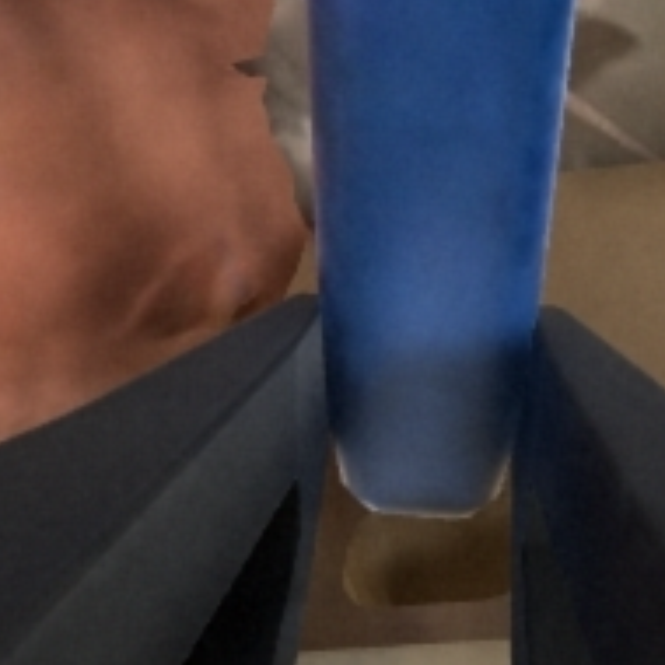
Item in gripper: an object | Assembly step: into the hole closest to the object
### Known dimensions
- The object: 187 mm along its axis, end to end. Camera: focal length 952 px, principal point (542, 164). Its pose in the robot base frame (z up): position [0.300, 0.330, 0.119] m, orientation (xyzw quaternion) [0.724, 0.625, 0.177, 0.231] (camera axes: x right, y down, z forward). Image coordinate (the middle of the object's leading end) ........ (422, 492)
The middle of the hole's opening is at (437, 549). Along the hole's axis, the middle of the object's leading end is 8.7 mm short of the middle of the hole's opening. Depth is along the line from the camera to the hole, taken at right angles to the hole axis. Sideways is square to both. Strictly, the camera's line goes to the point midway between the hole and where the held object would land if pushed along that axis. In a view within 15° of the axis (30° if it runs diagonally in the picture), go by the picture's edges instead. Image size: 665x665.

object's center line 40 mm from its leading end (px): (438, 165)
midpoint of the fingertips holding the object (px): (427, 367)
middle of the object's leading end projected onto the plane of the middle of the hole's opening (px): (443, 549)

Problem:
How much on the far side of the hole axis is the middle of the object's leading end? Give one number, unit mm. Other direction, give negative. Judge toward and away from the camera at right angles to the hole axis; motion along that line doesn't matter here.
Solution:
-0.4

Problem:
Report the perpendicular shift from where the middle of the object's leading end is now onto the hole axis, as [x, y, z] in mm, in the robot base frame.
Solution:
[0.0, -0.6, -0.1]

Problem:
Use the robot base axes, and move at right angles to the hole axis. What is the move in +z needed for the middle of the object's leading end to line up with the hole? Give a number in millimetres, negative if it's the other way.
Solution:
-0.1

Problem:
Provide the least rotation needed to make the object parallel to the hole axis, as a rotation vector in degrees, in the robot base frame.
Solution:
[0, -7, 15]

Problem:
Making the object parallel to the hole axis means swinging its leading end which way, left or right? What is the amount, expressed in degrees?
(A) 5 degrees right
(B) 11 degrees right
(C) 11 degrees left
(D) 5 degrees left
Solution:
B

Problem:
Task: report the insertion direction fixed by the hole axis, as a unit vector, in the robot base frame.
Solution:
[1.00, 0.00, 0.00]

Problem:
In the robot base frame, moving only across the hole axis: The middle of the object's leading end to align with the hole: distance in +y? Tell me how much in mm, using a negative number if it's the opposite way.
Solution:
-0.6

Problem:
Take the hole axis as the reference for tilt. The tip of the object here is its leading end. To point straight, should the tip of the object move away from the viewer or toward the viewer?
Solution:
toward

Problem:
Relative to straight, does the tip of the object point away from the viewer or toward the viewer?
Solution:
away
